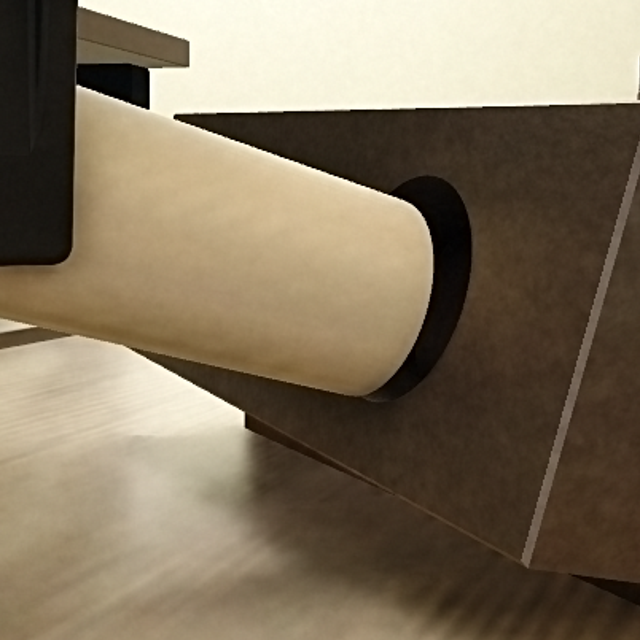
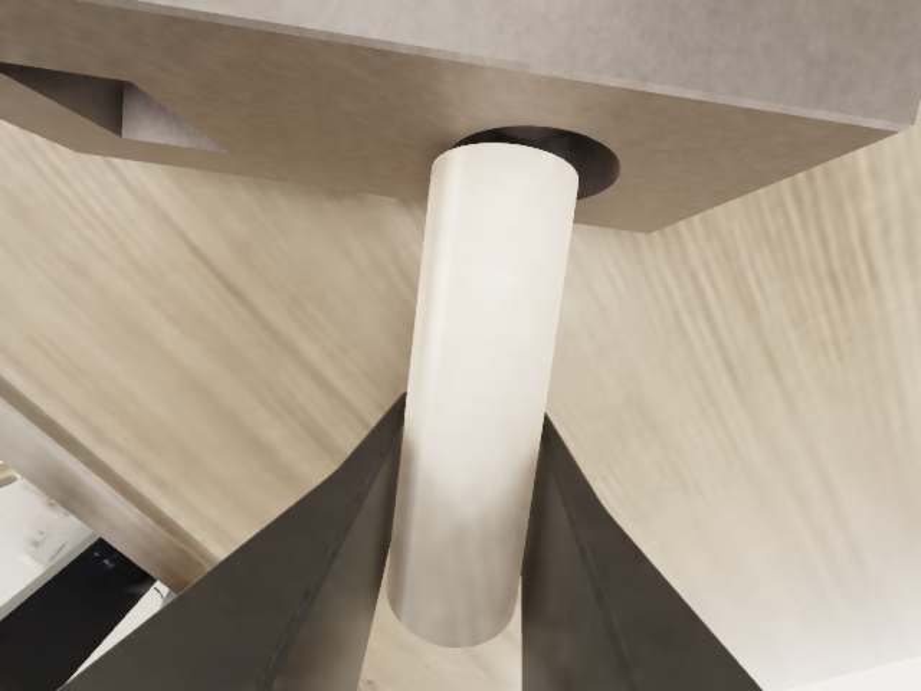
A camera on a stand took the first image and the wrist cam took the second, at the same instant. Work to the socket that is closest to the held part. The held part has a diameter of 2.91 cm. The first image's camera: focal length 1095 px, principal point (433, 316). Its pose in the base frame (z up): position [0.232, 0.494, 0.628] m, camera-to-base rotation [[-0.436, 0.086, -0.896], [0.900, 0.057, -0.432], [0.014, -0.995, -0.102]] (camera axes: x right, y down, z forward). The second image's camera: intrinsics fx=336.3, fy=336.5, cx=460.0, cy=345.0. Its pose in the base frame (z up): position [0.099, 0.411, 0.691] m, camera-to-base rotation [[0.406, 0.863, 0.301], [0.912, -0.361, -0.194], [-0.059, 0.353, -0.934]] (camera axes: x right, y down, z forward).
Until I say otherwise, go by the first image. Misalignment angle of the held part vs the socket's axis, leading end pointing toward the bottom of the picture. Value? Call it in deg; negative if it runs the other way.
0
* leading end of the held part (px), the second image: (503, 179)

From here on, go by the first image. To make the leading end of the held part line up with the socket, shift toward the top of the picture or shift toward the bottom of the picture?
up
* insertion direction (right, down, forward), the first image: [0.80, 0.23, 0.56]
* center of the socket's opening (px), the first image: (398, 287)
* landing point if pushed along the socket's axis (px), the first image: (378, 298)
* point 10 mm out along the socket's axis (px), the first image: (338, 269)
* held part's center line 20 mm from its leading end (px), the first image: (249, 261)
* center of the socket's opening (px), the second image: (528, 174)
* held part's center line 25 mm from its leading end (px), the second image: (487, 303)
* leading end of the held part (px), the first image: (372, 297)
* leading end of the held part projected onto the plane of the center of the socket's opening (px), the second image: (504, 175)
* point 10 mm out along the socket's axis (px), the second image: (521, 226)

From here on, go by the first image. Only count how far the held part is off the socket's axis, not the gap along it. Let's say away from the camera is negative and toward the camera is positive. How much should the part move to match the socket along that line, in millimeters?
+4.5 mm

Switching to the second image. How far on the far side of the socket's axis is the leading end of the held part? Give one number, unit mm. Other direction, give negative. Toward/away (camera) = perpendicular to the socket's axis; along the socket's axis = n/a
1.6
